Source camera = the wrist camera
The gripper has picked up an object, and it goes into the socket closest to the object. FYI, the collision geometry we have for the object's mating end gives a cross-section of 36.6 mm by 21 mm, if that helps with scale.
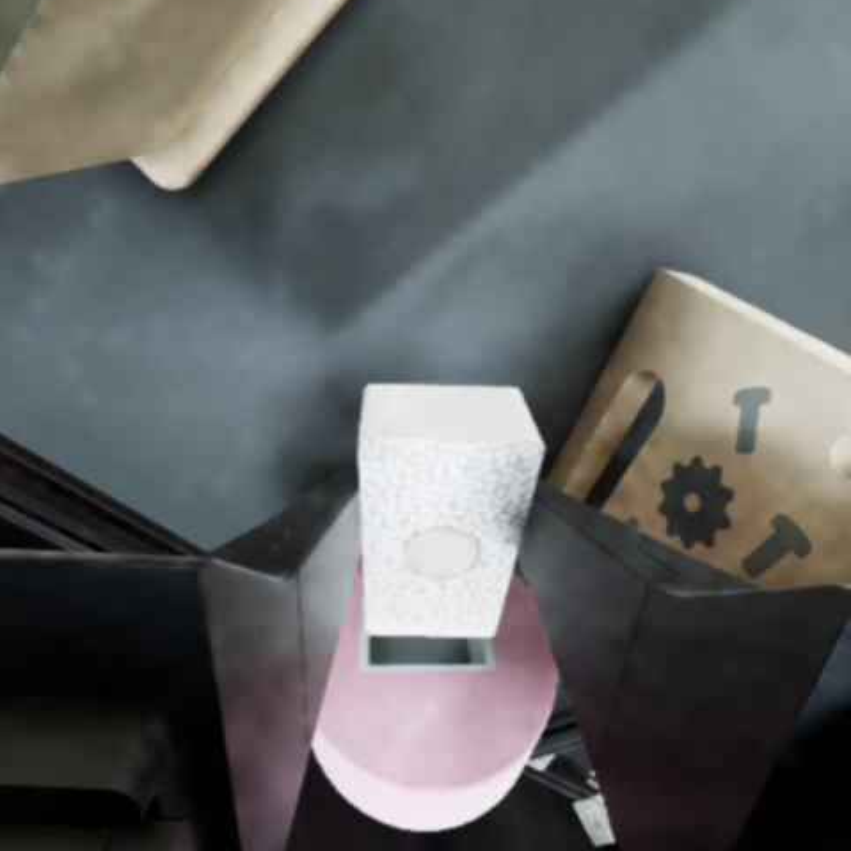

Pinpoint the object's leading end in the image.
(427, 603)

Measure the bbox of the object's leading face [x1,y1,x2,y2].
[365, 572, 493, 639]

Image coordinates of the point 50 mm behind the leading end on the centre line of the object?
(441, 480)

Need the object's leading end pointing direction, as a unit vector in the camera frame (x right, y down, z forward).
[-0.02, 0.81, 0.58]

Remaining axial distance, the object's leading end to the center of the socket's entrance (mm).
19.6 mm

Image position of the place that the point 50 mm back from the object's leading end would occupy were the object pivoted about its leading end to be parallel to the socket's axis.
(442, 480)

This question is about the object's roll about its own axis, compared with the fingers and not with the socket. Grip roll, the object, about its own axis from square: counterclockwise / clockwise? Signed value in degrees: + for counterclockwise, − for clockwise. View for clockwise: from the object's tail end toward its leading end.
1

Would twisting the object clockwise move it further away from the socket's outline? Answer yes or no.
Yes

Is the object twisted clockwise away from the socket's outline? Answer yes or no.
Yes

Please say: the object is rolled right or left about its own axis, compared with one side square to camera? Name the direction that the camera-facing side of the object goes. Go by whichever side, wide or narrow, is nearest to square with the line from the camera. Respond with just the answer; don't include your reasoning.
Right

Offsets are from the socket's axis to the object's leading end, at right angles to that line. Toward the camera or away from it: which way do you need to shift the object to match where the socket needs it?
Away

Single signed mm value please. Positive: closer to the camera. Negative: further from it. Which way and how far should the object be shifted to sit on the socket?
-2.3
